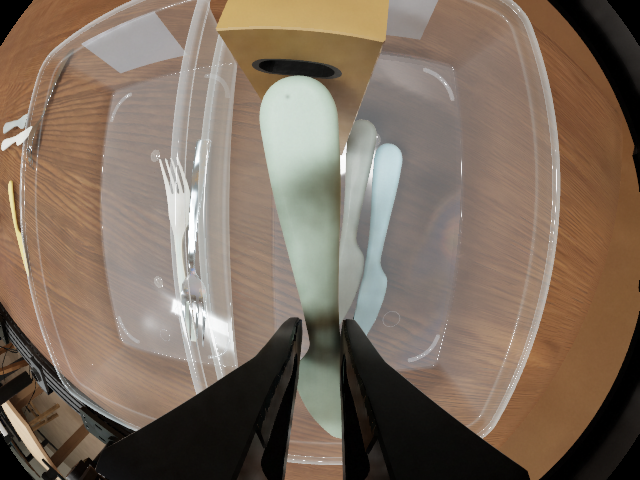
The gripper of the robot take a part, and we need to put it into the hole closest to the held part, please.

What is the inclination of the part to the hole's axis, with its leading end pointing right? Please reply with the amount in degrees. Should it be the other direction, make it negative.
-17
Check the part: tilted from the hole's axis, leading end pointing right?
No
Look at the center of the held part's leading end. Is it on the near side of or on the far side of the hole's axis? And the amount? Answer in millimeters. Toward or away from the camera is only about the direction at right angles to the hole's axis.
2.1 mm to the near side
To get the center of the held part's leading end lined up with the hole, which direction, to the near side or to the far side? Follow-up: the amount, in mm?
2.1 mm to the far side
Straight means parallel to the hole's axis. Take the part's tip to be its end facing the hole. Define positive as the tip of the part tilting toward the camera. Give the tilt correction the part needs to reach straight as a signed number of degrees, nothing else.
-8
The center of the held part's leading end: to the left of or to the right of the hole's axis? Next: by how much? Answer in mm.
0.3 mm left
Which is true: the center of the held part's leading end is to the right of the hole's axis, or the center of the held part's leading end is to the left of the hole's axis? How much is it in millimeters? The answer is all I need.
0.3 mm left
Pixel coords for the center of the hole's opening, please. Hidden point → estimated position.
(295, 68)
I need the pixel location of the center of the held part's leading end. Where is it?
(292, 76)
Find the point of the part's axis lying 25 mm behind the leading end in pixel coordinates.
(302, 159)
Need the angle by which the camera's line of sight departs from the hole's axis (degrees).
61
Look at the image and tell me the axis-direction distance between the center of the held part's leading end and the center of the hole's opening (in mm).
4.1
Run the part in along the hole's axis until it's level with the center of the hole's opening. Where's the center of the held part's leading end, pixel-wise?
(295, 65)
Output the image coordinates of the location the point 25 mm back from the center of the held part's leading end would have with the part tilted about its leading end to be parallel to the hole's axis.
(276, 157)
